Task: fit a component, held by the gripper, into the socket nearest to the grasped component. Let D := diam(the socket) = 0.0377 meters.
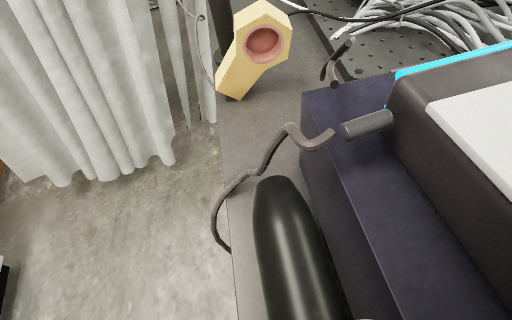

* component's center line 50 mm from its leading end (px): [291, 258]
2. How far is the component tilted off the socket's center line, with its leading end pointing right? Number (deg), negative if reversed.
-3.7
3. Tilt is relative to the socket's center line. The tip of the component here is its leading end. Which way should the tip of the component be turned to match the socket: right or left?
Right
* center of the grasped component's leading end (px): [272, 184]
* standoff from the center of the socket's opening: 166.5 mm
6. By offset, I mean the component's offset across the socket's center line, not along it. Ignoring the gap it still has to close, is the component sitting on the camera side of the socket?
Yes
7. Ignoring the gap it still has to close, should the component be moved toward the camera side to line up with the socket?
No
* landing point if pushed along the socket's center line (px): [248, 45]
